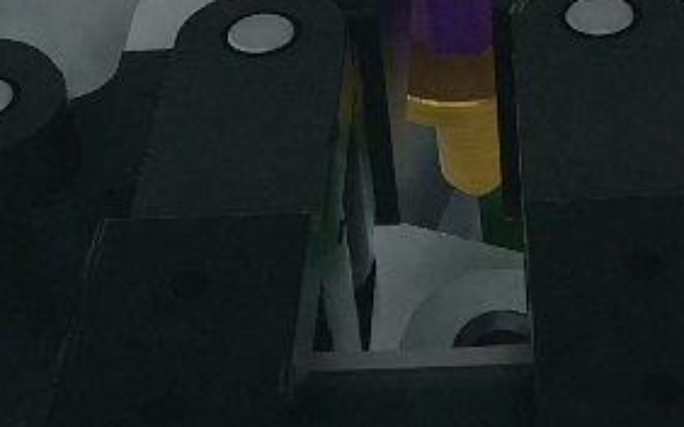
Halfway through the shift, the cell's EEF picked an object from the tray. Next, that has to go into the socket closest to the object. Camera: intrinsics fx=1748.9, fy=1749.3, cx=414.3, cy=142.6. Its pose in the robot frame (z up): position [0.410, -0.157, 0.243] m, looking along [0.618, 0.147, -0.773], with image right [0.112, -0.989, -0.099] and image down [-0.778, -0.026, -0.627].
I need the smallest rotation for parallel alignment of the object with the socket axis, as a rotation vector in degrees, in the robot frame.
[-1, 1, 0]
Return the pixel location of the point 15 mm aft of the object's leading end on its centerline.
(469, 94)
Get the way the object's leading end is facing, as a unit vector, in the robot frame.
[0.02, 0.01, -1.00]
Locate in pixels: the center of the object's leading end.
(477, 178)
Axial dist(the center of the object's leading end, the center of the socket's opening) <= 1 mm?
No
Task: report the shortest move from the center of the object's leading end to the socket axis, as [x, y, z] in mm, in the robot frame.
[-3.9, -1.2, 0.0]
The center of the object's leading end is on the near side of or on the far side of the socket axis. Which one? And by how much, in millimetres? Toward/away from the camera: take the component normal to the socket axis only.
4.1 mm to the far side
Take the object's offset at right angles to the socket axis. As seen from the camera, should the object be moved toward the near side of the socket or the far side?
near
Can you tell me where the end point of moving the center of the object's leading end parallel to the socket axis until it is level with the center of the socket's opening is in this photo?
(494, 325)
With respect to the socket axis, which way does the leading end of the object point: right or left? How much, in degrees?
0.5° left
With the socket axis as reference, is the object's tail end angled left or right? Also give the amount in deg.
0.5° right
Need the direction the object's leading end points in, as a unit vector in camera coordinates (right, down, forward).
[0.09, 0.61, 0.78]
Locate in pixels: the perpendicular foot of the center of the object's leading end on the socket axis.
(485, 207)
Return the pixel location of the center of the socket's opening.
(501, 351)
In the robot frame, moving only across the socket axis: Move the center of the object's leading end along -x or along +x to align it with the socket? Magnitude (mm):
3.9 mm -x
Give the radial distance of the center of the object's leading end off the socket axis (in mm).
4.1
